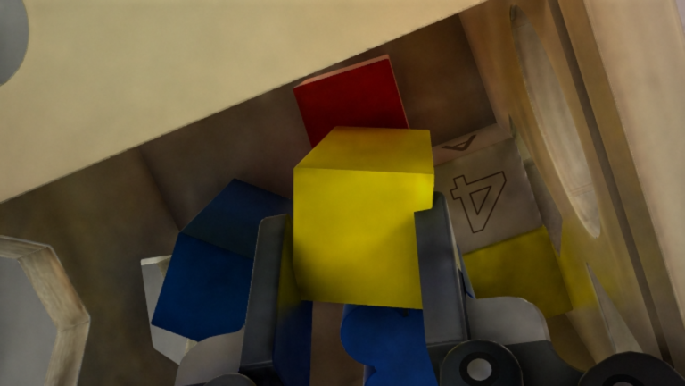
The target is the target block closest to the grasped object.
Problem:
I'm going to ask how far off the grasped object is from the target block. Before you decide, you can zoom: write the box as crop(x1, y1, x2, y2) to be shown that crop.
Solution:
crop(180, 0, 550, 370)
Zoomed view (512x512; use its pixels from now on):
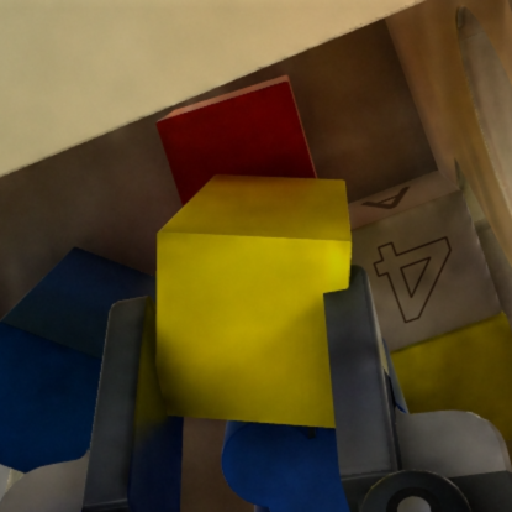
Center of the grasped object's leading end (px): (276, 246)
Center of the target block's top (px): (260, 232)
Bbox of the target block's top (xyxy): [155, 81, 350, 365]
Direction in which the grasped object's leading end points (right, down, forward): [0.13, -0.26, 0.96]
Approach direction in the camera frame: [0.07, -0.26, 0.96]
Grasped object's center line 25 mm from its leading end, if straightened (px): (274, 278)
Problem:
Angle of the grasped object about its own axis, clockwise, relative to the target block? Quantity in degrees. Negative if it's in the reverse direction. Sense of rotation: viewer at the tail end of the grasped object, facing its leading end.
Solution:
19
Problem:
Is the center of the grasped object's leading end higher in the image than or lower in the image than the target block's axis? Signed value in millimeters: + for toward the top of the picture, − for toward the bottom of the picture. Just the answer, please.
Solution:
-2.8
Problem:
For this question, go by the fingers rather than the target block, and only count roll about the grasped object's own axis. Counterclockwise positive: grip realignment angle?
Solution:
+14°
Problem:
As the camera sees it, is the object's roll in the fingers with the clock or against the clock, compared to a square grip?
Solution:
with the clock
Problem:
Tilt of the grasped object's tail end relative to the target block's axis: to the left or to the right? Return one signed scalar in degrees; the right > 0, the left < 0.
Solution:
-3
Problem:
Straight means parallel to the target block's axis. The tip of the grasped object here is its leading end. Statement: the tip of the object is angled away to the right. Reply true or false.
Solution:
true
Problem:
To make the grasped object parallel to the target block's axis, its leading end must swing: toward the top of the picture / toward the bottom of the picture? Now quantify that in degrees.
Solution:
0 degrees
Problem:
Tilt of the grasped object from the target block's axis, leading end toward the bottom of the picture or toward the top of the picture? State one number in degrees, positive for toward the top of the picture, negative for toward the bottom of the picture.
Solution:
0
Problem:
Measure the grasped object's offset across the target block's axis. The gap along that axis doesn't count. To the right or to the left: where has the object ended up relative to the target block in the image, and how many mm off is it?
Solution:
To the right, 3.4 mm
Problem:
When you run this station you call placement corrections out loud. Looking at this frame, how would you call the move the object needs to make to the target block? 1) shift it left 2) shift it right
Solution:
1
